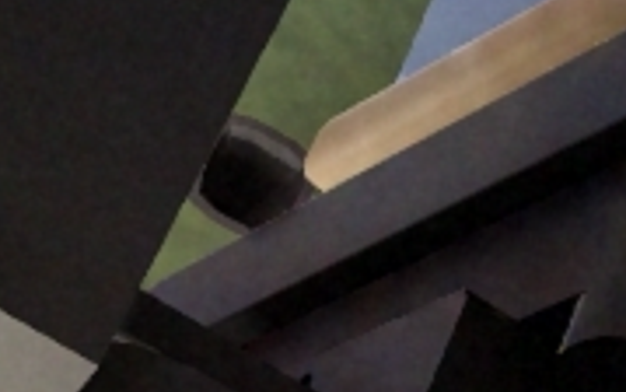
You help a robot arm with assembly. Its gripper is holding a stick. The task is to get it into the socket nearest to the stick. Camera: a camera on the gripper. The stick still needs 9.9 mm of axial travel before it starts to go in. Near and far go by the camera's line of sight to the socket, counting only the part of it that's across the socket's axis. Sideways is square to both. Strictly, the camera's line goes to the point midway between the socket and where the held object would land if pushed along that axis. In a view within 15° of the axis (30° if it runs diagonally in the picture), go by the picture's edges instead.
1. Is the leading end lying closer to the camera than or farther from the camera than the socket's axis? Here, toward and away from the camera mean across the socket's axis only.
Farther

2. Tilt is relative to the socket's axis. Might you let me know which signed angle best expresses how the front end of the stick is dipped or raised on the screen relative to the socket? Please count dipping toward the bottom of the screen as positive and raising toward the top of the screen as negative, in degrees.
-5°

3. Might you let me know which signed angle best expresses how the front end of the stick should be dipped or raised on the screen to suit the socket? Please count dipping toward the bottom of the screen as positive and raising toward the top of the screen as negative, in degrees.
+5°

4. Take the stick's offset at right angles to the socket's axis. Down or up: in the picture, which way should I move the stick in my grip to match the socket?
up

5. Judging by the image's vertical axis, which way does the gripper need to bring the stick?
Up

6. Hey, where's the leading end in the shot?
(336,165)

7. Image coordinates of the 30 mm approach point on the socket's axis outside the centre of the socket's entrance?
(415,48)

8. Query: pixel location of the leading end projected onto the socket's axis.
(304,138)

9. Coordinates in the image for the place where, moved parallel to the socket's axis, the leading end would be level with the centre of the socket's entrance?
(285,205)
